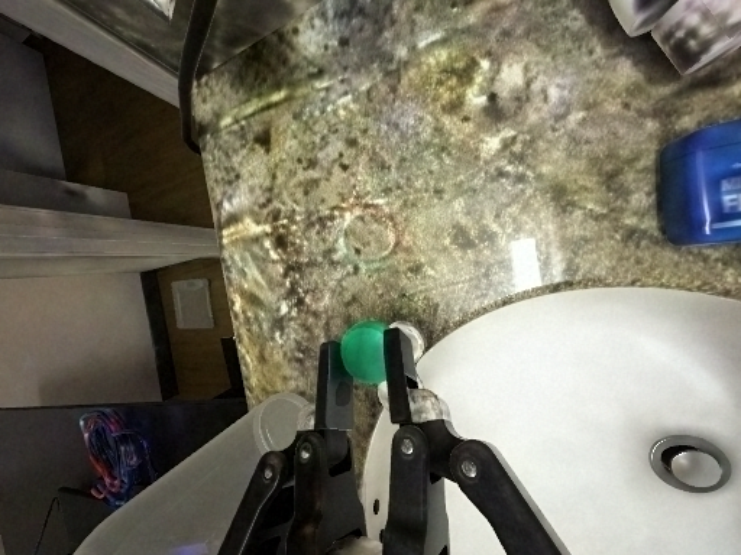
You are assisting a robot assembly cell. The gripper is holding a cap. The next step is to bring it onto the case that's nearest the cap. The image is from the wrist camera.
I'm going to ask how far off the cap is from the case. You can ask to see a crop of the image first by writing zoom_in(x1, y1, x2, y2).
zoom_in(320, 250, 470, 400)
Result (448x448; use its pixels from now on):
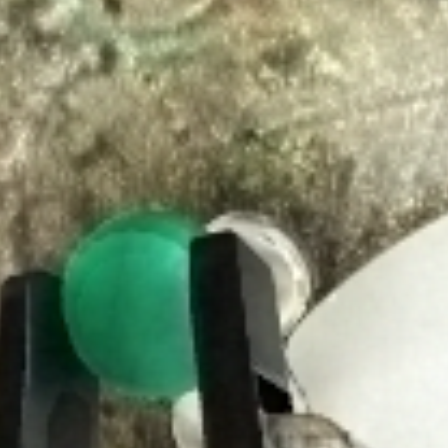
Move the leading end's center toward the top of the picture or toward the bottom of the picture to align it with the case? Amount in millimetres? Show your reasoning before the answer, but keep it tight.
Leading end at (157, 295), case at (242, 288)
Gap along the axis ≈ 34.6 mm
Pushed straight on, it lands at (208, 240)
Its miss has a component of 43.5 px toward the top of the picture
Scale that way ≈ 4.43 px/mm
Offset = 43.5 / 4.43 = 9.8 mm
Final answer: down, 9.8 mm
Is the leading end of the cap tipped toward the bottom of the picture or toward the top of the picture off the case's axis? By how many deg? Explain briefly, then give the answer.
Leading end at (157, 295)
10 mm back along its center line: (139, 318)
If it were straight, that would be at (137, 317)
The difference has a component of 1.3 px toward the bottom of the picture
At about 5.9 px/mm, that's 1.3 / 5.9 = 0.2 mm
Its rear end leans asin(0.2 / 10) = 1° that way, so its leading end points toward the top of the picture
Final answer: up, 1 degree
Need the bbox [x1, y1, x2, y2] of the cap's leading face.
[75, 207, 246, 382]
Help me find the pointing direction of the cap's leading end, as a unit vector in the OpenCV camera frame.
[0.31, -0.10, 0.95]
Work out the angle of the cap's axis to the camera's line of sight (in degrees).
28 degrees
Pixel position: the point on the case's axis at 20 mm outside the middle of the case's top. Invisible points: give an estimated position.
(219, 323)
